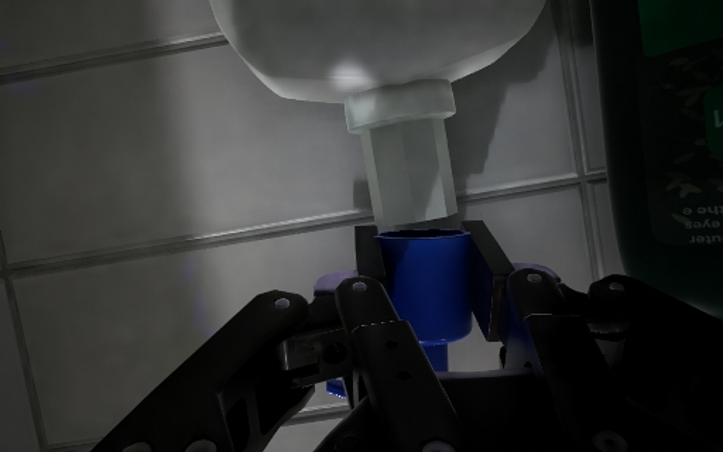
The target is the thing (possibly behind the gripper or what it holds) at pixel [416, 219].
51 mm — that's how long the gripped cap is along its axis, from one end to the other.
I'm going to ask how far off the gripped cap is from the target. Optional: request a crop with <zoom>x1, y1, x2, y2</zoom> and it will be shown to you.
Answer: <zoom>330, 210, 530, 410</zoom>
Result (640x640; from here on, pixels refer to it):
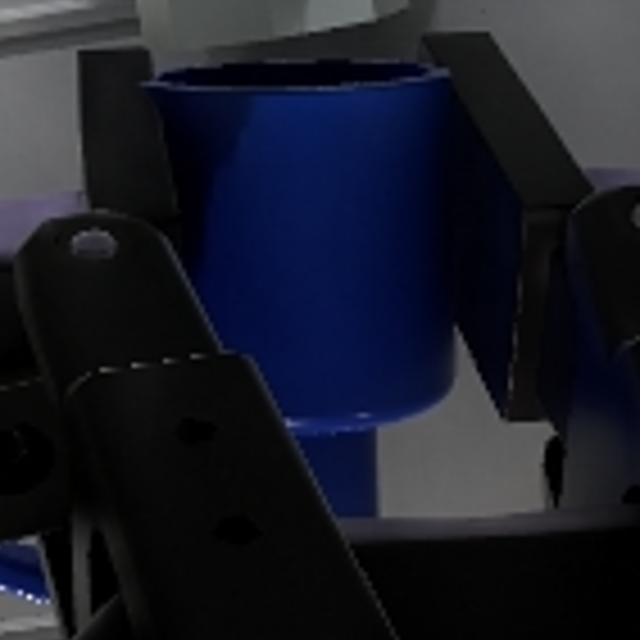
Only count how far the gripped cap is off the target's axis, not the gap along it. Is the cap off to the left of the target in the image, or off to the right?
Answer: It's off to the right.
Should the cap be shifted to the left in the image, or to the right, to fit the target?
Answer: It should be shifted to the left.
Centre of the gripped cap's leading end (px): (292, 73)
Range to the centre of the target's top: 16.6 cm
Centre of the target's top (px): (276, 27)
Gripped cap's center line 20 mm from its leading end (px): (299, 279)
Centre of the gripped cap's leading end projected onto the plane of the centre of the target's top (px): (284, 24)
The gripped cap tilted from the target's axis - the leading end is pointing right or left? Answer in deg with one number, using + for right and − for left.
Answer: 7
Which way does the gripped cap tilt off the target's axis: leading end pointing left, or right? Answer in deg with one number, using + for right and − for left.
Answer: 7
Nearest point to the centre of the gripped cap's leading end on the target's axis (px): (284, 77)
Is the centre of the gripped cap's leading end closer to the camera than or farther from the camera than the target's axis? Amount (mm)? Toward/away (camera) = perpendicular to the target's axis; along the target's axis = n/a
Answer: Can't tell exactly from this view: probably between 17.0 mm closer and 7.0 mm farther. A closer look or another angle would help.
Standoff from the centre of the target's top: 4.7 mm
